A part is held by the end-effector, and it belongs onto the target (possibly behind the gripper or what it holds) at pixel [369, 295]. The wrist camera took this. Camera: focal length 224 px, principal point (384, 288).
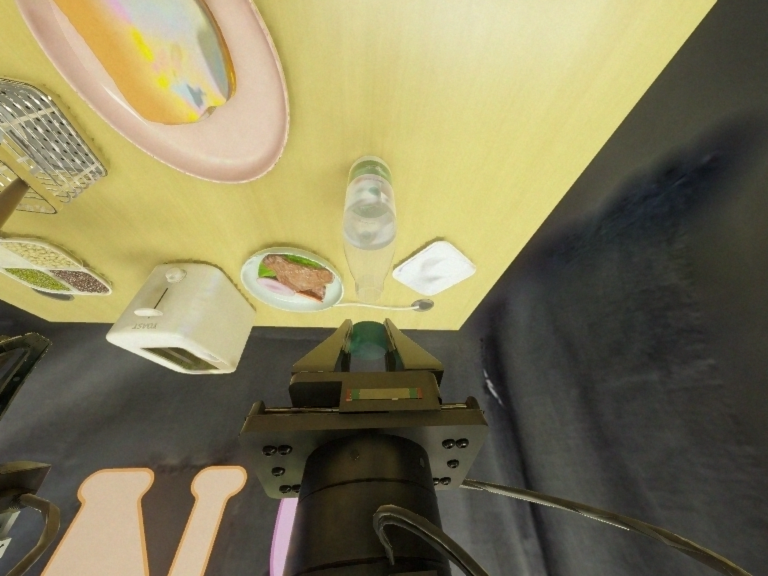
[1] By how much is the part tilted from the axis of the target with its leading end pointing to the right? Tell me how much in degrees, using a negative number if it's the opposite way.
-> +1
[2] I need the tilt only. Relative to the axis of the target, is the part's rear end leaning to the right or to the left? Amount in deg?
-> left, 1°
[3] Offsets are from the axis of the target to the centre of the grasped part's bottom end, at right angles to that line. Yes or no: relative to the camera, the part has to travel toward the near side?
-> Yes
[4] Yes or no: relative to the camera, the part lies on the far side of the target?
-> Yes
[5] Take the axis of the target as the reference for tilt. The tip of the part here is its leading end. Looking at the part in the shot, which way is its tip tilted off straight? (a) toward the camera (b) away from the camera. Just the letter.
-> b
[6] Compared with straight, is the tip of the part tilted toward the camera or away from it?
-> The tip is tilted 4° away from the camera.
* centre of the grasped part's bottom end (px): (368, 331)
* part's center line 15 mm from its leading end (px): (368, 348)
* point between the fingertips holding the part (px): (368, 326)
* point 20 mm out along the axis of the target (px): (369, 314)
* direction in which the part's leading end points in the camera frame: [-0.02, -0.75, 0.66]
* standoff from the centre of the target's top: 32.5 mm
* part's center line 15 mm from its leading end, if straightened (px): (368, 348)
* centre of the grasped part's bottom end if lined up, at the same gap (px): (368, 328)
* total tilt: 4°
